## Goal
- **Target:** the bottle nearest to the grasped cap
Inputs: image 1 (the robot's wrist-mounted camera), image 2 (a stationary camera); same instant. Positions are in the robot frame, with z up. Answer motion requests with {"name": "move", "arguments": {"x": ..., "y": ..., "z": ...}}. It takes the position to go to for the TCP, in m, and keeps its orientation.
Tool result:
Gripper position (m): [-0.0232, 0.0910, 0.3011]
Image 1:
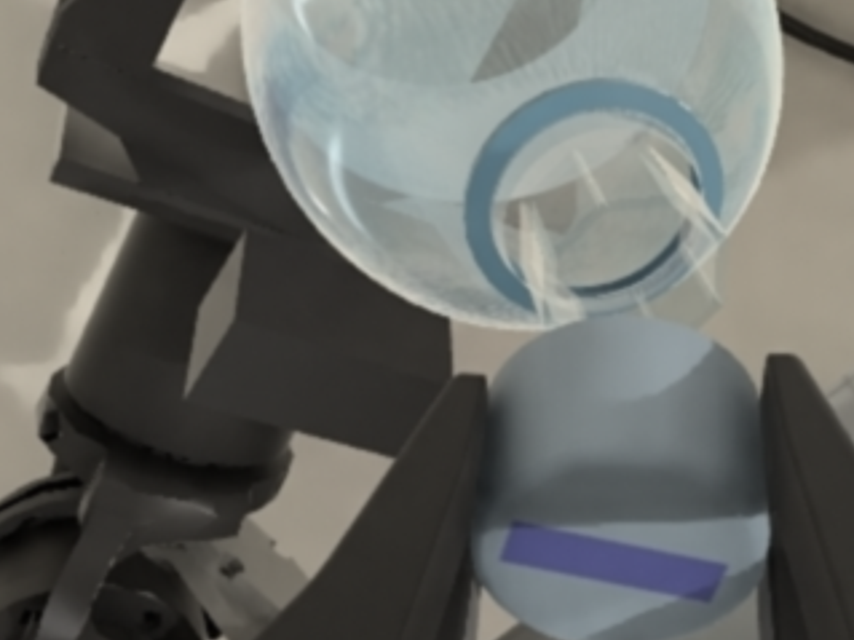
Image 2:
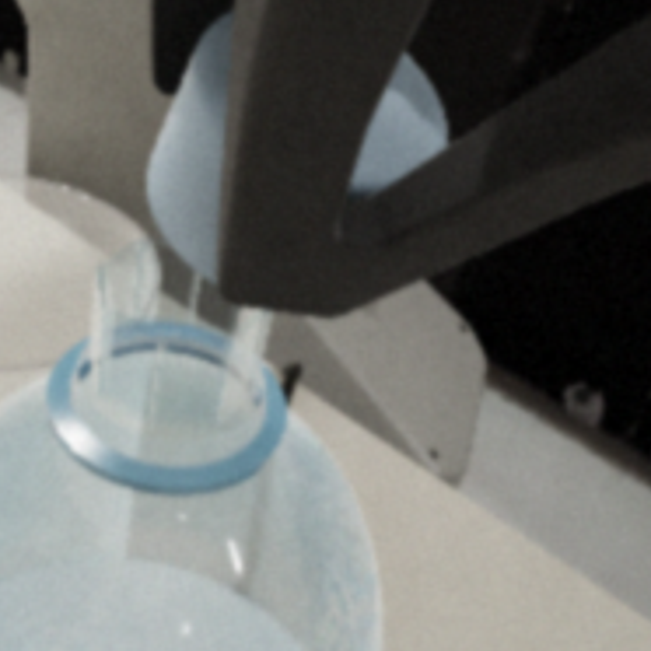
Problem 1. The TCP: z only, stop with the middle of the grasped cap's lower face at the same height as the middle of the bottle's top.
{"name": "move", "arguments": {"x": -0.0232, "y": 0.0910, "z": 0.2856}}
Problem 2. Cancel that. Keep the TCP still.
{"name": "move", "arguments": {"x": -0.0232, "y": 0.0910, "z": 0.3011}}
